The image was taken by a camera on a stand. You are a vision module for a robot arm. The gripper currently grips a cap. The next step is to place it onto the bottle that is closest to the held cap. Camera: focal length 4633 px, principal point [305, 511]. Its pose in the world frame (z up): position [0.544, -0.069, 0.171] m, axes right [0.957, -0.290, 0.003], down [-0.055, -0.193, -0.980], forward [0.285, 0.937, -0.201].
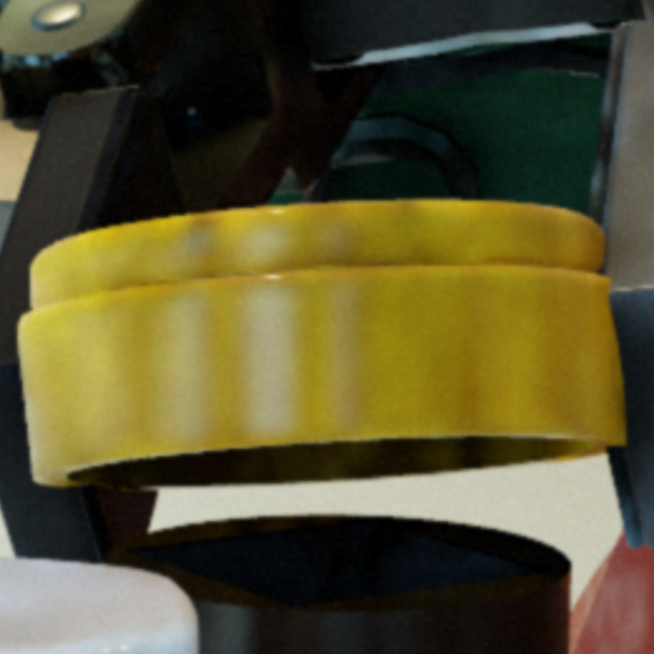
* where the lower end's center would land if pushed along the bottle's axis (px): [329, 558]
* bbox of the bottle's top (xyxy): [103, 512, 570, 610]
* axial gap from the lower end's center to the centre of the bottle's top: 7 mm
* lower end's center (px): [329, 463]

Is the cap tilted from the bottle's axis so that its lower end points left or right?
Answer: right

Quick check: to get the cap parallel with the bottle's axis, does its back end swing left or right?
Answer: right
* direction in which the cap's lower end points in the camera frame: [0.06, 1.00, -0.06]
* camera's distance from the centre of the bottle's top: 31.2 cm

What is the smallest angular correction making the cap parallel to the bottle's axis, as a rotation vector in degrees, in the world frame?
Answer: [16, -1, 0]

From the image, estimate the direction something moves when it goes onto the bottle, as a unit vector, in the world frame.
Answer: [0.00, 0.00, -1.00]
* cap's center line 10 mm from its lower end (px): [320, 315]
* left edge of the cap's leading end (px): [32, 480]

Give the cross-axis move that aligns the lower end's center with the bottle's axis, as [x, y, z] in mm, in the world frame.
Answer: [0.5, -0.4, 0.0]

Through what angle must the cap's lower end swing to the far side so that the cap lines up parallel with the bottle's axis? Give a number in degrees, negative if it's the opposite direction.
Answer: 15

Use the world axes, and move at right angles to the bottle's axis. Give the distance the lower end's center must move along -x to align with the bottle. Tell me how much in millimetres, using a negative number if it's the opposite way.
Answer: 0
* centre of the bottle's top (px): [337, 559]
